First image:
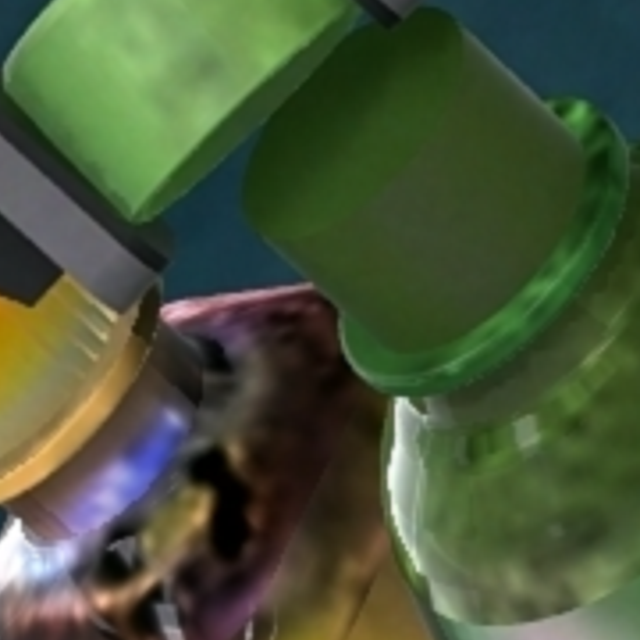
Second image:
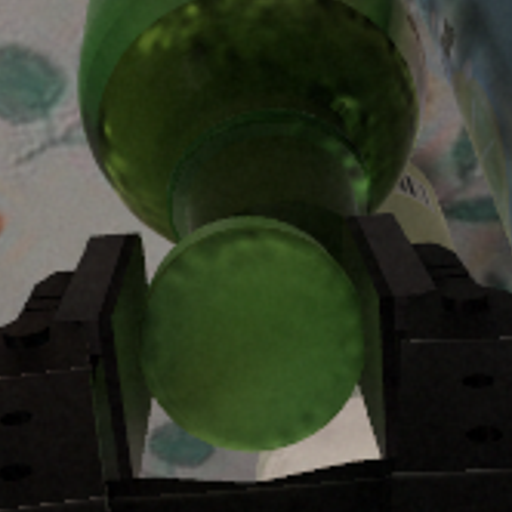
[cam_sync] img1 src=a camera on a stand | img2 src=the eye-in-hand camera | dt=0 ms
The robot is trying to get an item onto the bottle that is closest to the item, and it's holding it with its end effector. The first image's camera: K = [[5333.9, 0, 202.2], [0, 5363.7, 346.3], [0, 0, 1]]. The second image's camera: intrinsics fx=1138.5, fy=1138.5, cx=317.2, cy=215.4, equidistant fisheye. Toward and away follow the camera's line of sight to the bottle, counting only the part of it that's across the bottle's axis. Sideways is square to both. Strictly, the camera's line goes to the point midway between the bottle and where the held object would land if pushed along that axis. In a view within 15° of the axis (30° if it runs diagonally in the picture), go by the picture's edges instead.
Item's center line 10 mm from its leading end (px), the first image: [173, 32]
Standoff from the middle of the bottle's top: 8 mm
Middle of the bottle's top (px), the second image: [281, 274]
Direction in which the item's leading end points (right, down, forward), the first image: [0.69, 0.72, -0.06]
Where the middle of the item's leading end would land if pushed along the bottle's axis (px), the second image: [244, 283]
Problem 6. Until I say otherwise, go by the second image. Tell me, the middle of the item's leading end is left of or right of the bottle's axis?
Left
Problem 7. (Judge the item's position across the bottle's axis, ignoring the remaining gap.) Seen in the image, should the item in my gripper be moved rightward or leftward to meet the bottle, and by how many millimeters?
Rightward, 5 mm
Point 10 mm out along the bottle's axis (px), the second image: [287, 320]
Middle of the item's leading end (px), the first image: [251, 113]
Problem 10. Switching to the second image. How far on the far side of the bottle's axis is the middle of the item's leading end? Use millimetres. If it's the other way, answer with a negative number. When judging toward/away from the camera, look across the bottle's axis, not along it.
1
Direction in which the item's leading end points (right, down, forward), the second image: [-0.09, -0.06, 0.99]
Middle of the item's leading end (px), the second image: [248, 321]
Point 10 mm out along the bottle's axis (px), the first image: [277, 53]
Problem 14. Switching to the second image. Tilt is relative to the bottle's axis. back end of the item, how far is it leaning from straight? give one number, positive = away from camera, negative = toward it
-33°
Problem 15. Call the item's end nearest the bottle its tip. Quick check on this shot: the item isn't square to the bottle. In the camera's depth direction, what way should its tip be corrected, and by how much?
Toward the camera, 33°
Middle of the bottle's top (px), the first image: [350, 121]
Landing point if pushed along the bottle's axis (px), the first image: [311, 169]
